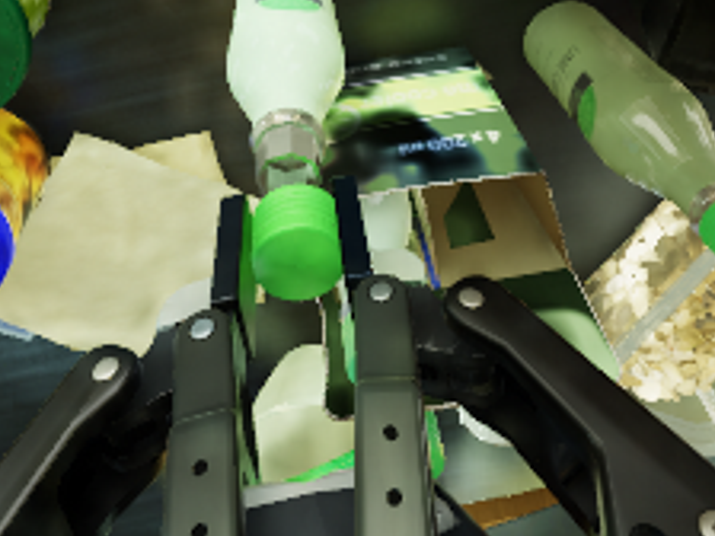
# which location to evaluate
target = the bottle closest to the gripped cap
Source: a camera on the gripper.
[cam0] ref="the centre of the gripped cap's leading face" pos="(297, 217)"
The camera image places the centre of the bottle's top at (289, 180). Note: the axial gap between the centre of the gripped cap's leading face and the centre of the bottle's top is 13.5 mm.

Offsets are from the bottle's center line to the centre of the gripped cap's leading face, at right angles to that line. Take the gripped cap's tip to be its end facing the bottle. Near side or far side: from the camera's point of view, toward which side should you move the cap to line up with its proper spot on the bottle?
Near side

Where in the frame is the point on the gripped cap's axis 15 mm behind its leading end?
(298, 257)

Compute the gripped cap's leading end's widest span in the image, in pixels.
88 px

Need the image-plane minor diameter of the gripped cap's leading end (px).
71 px

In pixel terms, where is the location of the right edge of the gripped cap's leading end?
(341, 215)

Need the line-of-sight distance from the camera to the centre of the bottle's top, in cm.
20.2 cm

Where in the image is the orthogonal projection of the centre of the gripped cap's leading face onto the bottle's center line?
(289, 211)

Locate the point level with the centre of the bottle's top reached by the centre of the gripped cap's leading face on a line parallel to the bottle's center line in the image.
(296, 185)

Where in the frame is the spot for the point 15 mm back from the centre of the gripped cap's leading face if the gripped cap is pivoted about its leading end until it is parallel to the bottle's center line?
(298, 258)

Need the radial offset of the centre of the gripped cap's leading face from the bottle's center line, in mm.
3.1 mm
